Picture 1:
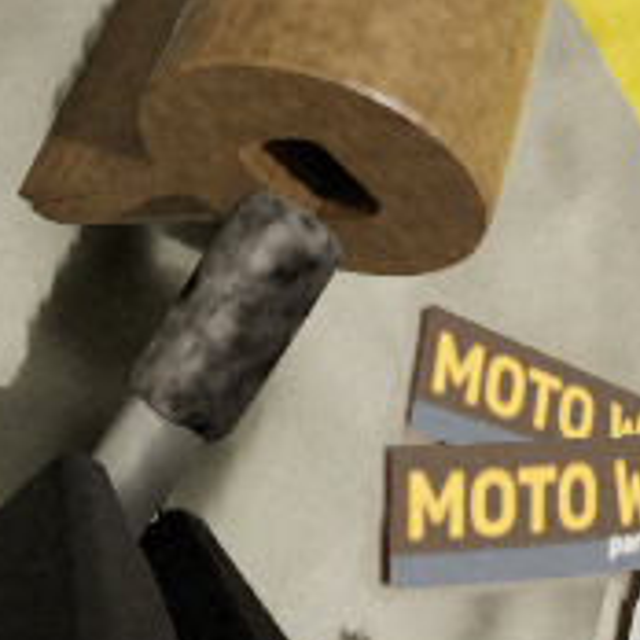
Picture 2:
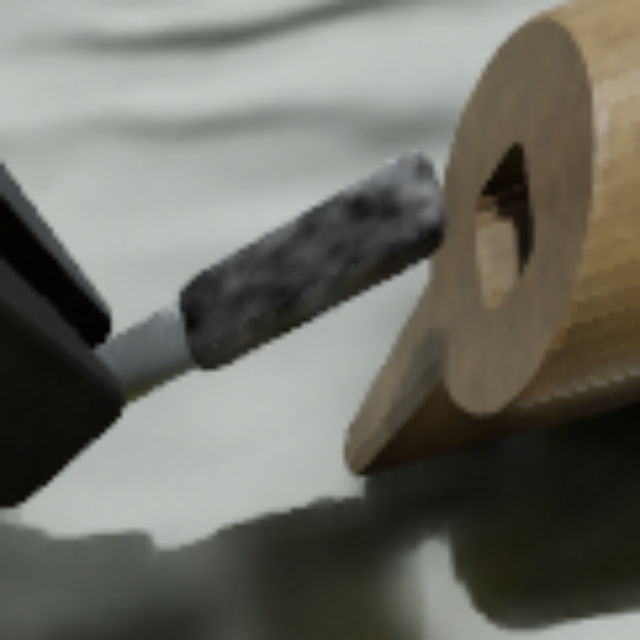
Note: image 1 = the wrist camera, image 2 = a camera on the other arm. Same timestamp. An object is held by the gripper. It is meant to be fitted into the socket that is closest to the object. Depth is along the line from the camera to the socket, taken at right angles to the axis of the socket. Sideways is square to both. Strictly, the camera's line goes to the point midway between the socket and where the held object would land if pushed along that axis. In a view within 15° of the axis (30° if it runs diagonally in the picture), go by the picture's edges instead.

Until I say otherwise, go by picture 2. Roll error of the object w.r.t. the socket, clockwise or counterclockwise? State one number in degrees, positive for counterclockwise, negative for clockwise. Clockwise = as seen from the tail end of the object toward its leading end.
-2
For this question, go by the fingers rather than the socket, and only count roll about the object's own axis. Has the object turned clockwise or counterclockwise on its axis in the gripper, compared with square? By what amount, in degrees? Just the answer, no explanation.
clockwise, 14 degrees
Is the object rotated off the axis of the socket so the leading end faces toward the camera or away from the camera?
toward
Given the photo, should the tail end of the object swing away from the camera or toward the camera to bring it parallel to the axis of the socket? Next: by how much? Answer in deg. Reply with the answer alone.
toward, 17 degrees
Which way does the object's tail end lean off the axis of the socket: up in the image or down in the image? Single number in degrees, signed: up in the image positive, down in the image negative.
-14
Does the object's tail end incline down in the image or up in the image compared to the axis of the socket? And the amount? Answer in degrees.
down, 14 degrees
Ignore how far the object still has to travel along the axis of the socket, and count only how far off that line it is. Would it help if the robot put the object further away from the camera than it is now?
Yes
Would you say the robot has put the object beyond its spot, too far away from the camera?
No
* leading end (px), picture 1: (302,212)
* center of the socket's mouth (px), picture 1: (308,181)
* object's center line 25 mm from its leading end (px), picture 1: (134,470)
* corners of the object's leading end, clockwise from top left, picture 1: (246,177), (294,198), (357,248), (309,225)
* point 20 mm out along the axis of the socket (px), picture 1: (226,385)
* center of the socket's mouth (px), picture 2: (503,228)
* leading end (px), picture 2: (440,193)
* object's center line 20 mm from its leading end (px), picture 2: (184,335)
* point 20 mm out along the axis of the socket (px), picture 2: (244,315)
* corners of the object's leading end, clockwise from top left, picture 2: (427,135), (448,219), (453,249), (432,168)
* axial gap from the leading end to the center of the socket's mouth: 5.7 mm
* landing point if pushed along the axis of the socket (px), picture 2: (520,165)
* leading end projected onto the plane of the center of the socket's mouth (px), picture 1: (324,155)
